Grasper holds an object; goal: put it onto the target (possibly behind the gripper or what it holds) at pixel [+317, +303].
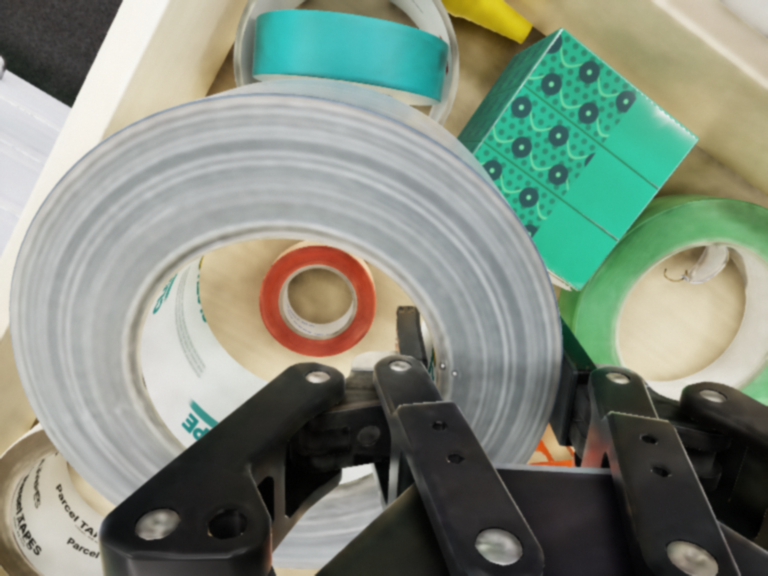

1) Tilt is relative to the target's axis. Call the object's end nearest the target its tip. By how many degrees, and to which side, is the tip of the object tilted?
3° to the right

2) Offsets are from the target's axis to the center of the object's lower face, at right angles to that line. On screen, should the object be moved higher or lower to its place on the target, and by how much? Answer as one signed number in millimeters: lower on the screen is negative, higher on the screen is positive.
-21.1 mm

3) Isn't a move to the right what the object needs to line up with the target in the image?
No

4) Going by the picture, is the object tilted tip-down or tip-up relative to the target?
tip-up

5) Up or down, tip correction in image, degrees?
Down 9°

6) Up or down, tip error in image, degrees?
Up 9°
